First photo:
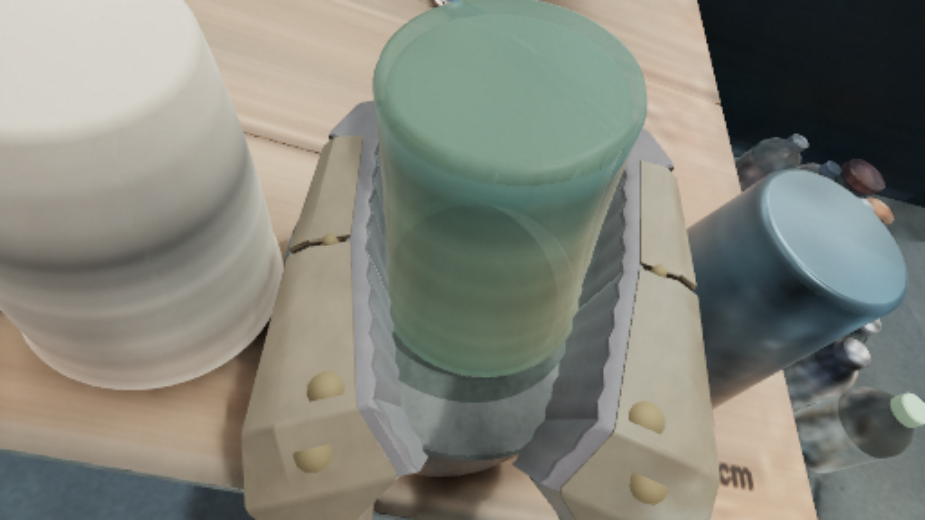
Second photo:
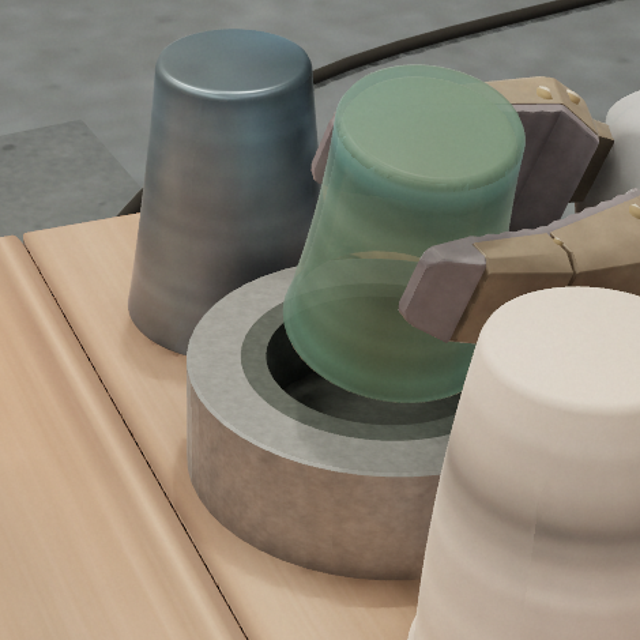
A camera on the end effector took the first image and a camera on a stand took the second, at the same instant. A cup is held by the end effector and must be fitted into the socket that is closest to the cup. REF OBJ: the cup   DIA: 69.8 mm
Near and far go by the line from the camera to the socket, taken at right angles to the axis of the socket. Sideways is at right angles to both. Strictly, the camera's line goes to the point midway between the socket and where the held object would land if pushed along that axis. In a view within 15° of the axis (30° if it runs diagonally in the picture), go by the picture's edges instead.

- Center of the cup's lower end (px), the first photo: (481, 279)
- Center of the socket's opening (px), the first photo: (464, 277)
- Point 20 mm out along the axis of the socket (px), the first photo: (480, 250)
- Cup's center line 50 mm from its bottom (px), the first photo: (495, 184)
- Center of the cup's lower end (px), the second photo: (391, 323)
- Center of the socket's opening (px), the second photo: (382, 357)
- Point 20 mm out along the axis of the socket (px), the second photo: (384, 304)
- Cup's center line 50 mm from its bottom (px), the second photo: (414, 207)
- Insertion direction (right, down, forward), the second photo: [0.02, 0.87, 0.48]
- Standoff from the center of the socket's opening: 9.5 mm
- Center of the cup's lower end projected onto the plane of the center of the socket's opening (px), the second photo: (390, 348)
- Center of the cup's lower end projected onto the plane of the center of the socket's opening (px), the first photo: (473, 291)
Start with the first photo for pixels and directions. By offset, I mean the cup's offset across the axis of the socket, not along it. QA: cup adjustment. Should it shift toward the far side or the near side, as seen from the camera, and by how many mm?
Far side, 2.9 mm
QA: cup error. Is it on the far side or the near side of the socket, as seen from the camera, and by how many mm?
Near side, 2.9 mm
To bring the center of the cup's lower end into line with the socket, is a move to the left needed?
Yes
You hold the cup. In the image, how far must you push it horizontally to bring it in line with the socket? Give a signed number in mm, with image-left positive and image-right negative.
+5.6 mm
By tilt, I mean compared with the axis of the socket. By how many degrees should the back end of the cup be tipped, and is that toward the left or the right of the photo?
13°, toward the right.
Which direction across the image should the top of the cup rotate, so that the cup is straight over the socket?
Right
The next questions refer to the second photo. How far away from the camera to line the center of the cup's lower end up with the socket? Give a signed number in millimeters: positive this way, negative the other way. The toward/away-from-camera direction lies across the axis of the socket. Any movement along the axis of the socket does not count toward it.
-5.8
